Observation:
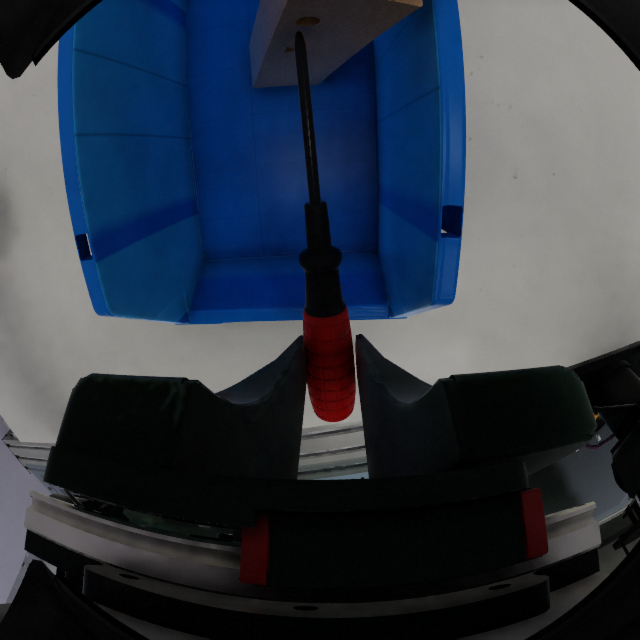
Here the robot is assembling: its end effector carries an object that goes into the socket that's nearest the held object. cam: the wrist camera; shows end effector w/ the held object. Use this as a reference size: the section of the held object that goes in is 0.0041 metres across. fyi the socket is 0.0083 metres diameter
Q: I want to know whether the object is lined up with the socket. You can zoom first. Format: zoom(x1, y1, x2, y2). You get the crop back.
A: zoom(250, 10, 360, 120)
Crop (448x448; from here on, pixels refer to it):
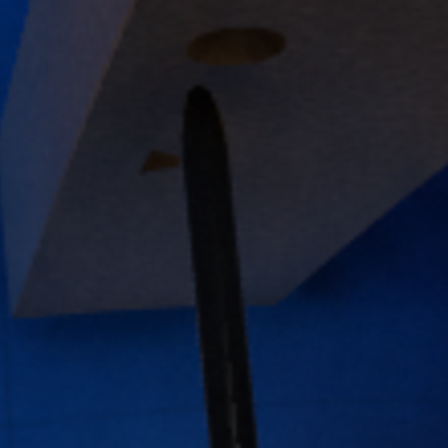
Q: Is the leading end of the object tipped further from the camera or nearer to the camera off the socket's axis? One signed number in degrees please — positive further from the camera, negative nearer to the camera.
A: -2
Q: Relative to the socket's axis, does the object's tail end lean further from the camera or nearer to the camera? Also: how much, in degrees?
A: Further, 2 degrees
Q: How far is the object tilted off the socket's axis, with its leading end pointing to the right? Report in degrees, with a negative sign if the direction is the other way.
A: 0
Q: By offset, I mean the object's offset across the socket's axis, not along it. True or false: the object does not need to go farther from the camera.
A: True
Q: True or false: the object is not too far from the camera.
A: False
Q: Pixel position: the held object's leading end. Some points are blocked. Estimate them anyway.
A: [198, 87]
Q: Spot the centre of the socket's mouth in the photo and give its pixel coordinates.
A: [236, 46]
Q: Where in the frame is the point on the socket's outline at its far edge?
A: [237, 65]
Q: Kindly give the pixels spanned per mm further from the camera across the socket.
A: 4.5
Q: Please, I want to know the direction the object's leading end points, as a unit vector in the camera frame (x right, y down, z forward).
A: [-0.09, -0.87, -0.48]
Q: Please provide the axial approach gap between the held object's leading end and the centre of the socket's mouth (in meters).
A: 0.002 m
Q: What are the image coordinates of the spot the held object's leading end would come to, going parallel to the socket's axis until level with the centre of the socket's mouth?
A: [196, 67]
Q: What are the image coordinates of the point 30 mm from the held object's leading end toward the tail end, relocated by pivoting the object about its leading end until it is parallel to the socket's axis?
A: [227, 398]
